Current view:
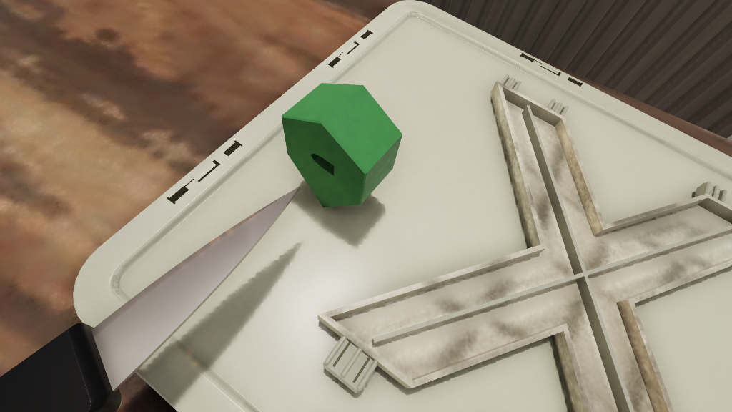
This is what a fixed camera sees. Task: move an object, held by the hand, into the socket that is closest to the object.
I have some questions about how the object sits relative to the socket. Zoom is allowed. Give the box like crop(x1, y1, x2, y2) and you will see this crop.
crop(210, 120, 340, 250)
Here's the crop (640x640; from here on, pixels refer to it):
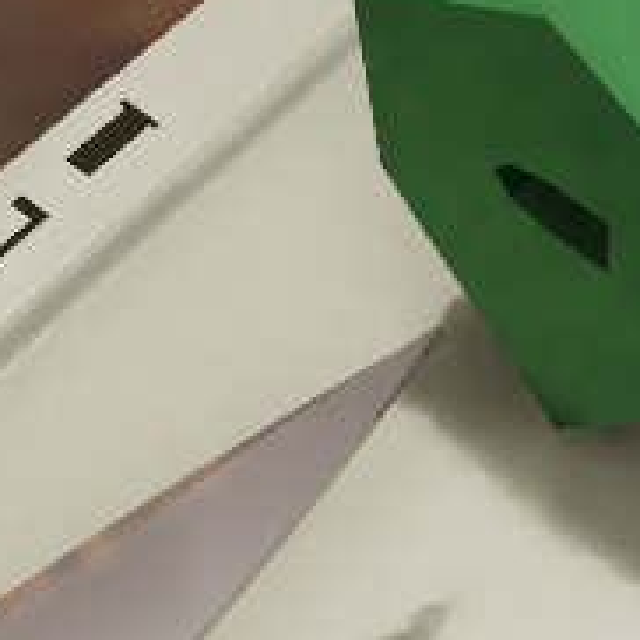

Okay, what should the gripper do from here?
Swing the object's back end 3.2 degrees down in the image and 3.0 degrees away from the camera, pivoting on its leading end. Then slide it straight in.

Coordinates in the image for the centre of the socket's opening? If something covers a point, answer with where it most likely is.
[550, 209]

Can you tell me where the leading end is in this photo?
[441, 327]

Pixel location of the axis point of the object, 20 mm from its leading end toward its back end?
[218, 518]

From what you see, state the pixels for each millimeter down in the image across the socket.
14.3

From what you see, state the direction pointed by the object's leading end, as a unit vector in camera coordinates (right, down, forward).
[0.61, -0.63, 0.49]

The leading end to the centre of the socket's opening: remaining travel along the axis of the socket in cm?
1.18 cm

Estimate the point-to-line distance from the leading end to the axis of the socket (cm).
0.10 cm
